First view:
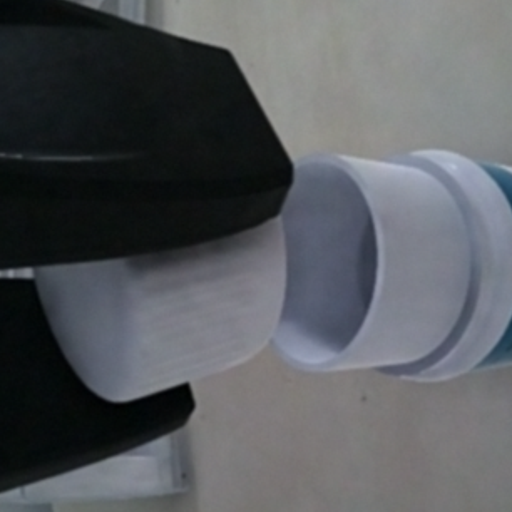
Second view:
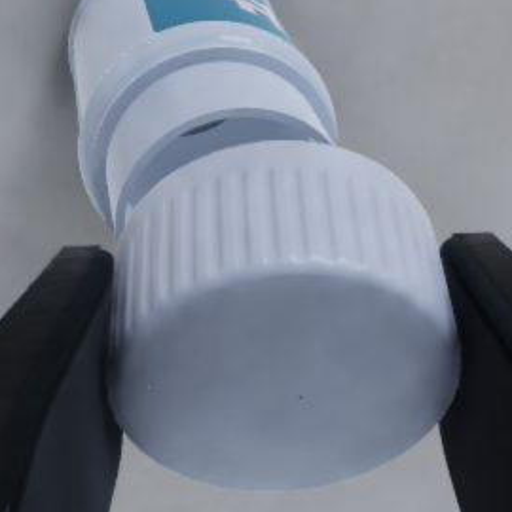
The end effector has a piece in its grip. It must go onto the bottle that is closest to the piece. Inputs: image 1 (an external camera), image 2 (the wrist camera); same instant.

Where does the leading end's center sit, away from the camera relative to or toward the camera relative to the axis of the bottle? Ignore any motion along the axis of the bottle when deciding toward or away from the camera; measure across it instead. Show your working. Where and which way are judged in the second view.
The second view: leading end at [276, 262], bottle at [237, 220]
The first view: leading end at [198, 227], bottle at [308, 261]
Let g be the gap along the axis, d the offset away from the second view's camera, and s the offset to the right in the second view
s ≈ 2.4 mm
In the second view it looks 6.0 mm out along the axis: 0.5 g + 0.87 d - 0.02 s = 6.0
In the first view it looks 14.1 mm out along the axis: 0.8 g - 0.51 d - 0.31 s = 14.1
Solving: g = 16.8 mm, d = -2.7 mm
Answer: Toward
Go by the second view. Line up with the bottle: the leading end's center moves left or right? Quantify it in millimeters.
2.4 mm left
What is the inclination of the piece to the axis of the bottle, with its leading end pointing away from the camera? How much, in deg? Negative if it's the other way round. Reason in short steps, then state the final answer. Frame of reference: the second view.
Leading end at [276, 262]
10 mm back along its center line: [282, 330]
If it were straight, that would be at [295, 311]
The difference has a component of 14.9 px away from the camera
At about 7.89 px/mm, that's 14.9 / 7.89 = 1.9 mm
Its tail end leans asin(1.9 / 10) = 11° that way, so its leading end points toward the camera
Answer: -11
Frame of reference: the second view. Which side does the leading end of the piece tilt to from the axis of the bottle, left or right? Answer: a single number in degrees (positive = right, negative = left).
+12
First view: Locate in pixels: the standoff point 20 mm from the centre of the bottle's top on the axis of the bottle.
[177, 253]
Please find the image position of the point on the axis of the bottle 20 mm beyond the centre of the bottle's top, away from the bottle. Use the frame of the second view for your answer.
[268, 305]
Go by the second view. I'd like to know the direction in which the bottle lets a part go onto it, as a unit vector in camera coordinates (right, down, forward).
[-0.23, -0.38, 0.90]
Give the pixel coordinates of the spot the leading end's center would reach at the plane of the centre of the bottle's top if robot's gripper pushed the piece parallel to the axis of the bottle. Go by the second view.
[249, 195]
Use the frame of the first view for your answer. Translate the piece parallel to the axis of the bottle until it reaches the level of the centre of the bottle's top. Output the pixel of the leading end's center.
[304, 236]
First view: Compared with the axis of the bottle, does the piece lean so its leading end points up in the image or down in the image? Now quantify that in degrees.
16° up
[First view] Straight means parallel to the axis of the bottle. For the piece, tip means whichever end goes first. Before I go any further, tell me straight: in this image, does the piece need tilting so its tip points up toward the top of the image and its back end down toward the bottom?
No
